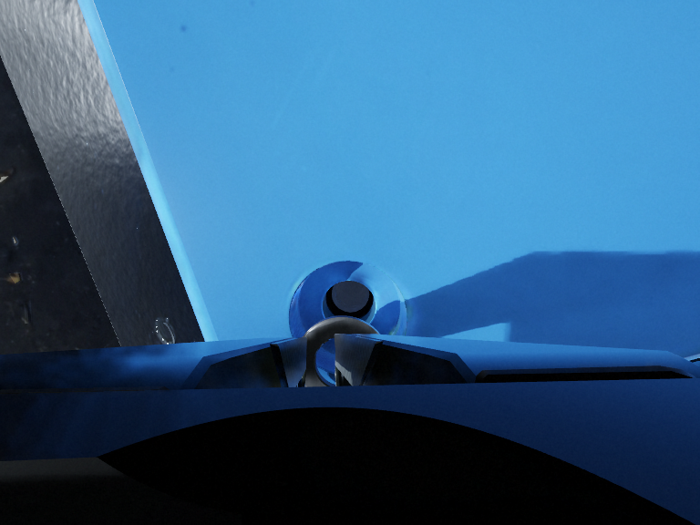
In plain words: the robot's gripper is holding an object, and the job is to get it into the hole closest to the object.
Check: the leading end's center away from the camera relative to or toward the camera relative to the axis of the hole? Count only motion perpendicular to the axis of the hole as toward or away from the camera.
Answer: Away
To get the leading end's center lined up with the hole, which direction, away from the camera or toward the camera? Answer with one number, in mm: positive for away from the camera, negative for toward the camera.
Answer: -11.5
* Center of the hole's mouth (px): [348, 319]
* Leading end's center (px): [342, 360]
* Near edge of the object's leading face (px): [346, 315]
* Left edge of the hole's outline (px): [289, 314]
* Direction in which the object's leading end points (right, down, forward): [0.03, -0.13, 0.99]
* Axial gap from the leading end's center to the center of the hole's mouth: 6.5 mm
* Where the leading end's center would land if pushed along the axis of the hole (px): [343, 351]
